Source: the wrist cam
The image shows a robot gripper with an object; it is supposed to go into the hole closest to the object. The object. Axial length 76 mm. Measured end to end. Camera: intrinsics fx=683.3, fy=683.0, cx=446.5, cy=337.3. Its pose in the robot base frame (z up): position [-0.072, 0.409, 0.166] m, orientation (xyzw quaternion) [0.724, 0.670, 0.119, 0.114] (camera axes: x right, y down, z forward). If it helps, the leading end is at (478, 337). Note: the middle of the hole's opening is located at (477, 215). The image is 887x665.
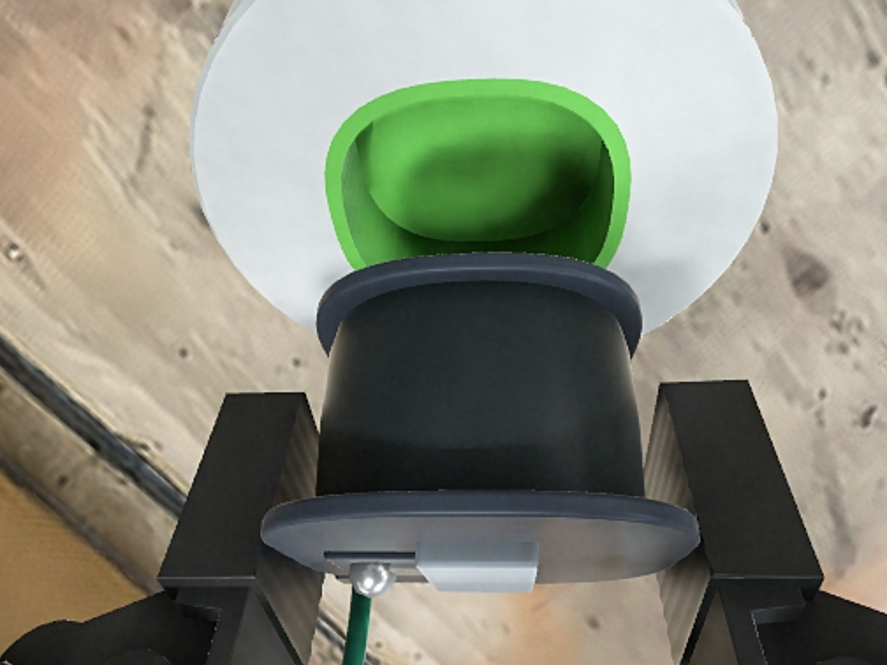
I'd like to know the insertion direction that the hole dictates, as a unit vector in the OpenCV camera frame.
[0.04, -0.78, 0.63]
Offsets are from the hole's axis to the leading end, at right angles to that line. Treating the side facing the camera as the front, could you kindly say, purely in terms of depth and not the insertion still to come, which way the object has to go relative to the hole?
Toward the back
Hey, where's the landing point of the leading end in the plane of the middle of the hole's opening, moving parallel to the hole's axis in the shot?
(479, 200)
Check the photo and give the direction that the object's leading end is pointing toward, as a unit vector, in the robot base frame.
[-0.70, 0.08, -0.71]
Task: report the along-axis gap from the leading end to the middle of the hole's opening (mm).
21.2
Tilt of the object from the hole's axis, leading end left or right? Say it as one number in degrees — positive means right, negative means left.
-0.7
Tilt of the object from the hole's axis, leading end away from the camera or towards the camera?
towards
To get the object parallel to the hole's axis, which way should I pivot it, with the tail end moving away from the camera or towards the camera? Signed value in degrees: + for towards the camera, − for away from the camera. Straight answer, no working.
12.2
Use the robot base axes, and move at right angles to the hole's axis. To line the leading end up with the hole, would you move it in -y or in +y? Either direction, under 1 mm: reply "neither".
neither
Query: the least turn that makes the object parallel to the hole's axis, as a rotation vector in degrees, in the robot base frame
[0, -12, -1]
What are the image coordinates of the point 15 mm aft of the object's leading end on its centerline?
(479, 484)
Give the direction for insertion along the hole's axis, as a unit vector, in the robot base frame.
[-0.53, 0.09, -0.84]
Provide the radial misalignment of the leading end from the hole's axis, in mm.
2.4
